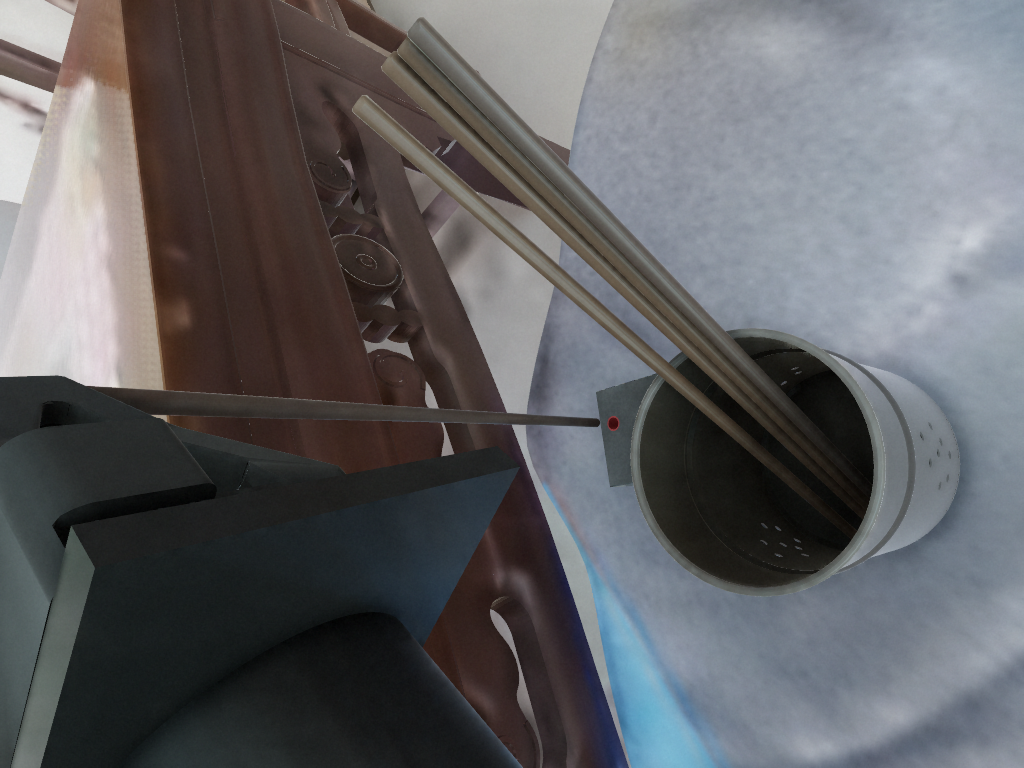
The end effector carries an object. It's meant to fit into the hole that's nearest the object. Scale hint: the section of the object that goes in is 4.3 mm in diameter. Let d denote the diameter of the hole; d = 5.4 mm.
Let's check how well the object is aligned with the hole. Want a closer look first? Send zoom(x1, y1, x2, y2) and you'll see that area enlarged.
zoom(540, 360, 640, 460)
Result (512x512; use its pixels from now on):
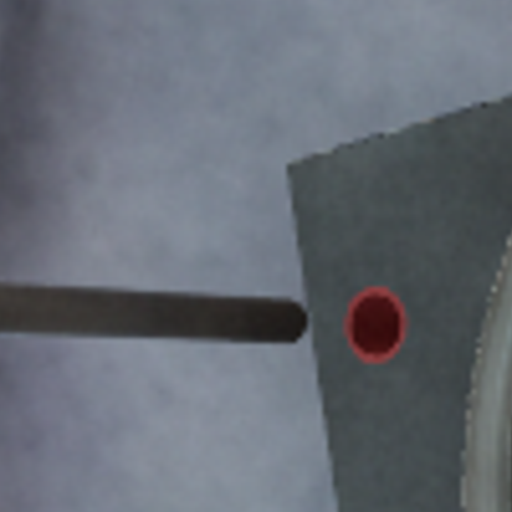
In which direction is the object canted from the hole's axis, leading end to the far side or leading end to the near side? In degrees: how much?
0°
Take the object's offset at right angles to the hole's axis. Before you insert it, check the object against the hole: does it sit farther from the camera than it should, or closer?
Farther
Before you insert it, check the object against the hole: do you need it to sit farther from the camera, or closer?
Closer
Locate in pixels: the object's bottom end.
(294, 321)
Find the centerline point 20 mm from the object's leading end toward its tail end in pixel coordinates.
(143, 314)
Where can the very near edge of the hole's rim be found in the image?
(400, 326)
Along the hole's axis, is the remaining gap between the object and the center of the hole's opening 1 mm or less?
No
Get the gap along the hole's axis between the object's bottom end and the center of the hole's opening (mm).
8
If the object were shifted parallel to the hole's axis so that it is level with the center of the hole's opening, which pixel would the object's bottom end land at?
(351, 324)
